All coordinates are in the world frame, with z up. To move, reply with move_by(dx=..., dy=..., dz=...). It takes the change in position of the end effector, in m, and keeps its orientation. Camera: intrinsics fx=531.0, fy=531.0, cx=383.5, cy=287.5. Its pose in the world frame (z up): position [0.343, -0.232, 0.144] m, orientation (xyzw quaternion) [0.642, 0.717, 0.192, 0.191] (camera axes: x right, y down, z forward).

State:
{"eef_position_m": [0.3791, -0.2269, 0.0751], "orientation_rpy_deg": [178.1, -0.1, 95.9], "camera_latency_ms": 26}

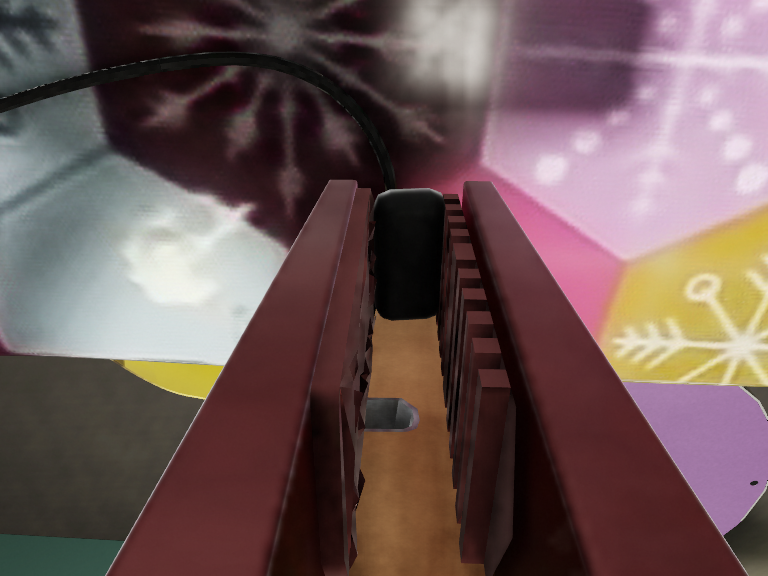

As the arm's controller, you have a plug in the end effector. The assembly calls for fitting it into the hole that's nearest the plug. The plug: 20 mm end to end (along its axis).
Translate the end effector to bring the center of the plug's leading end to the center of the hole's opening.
move_by(dx=0.0209, dy=-0.0017, dz=0.0002)

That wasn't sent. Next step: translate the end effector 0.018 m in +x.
move_by(dx=0.0180, dy=0.0000, dz=0.0000)
